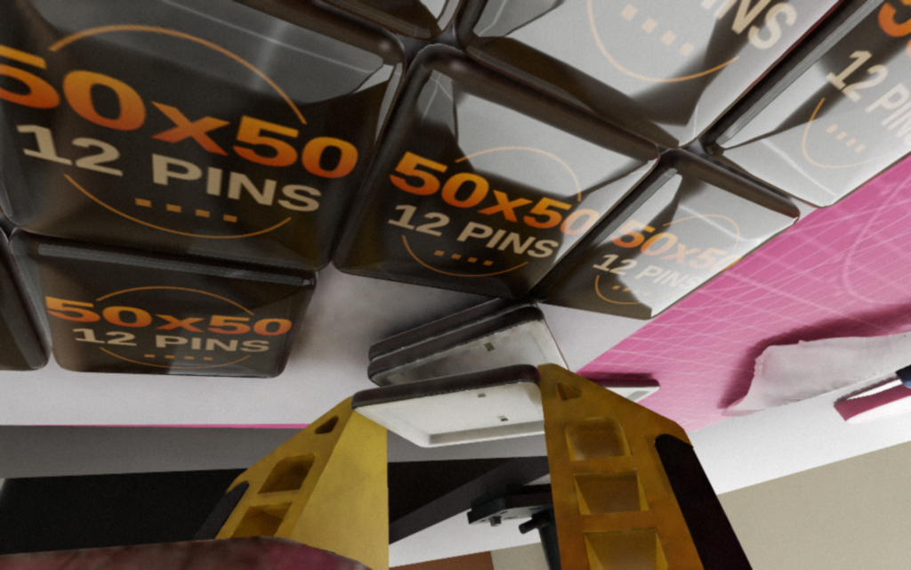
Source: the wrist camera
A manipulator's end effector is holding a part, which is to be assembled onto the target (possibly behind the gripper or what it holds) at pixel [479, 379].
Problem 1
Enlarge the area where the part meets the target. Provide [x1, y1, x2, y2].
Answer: [280, 170, 660, 550]
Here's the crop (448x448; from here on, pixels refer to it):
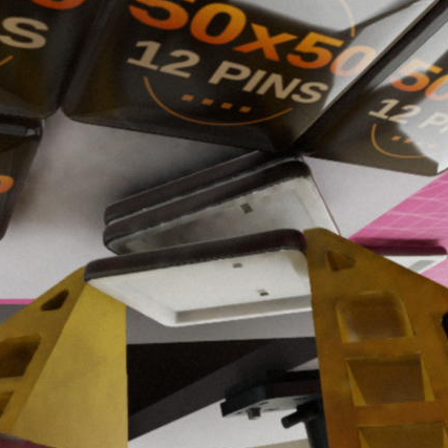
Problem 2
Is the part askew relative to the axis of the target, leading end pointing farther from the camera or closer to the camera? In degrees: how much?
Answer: Closer, 0.8 degrees
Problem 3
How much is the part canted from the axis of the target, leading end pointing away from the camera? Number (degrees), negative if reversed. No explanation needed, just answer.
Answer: -0.8
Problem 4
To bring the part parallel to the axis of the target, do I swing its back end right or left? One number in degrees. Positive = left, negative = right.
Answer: -8.1
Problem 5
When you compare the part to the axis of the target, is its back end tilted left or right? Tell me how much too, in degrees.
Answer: Left, 8.1 degrees
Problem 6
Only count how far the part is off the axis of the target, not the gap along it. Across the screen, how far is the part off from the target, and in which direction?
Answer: 5 mm to the left
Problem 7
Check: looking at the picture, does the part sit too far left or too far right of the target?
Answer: Too far left
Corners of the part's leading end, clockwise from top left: (89, 254), (293, 219), (327, 284), (170, 305)
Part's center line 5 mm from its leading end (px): (220, 290)
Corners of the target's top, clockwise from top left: (94, 244), (311, 170), (347, 247), (184, 296)
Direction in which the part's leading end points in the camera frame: [-0.03, -0.84, 0.55]
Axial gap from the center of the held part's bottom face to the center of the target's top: 5 mm
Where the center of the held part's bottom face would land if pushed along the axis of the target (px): (216, 251)
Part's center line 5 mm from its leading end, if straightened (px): (223, 290)
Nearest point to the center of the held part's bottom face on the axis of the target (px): (239, 264)
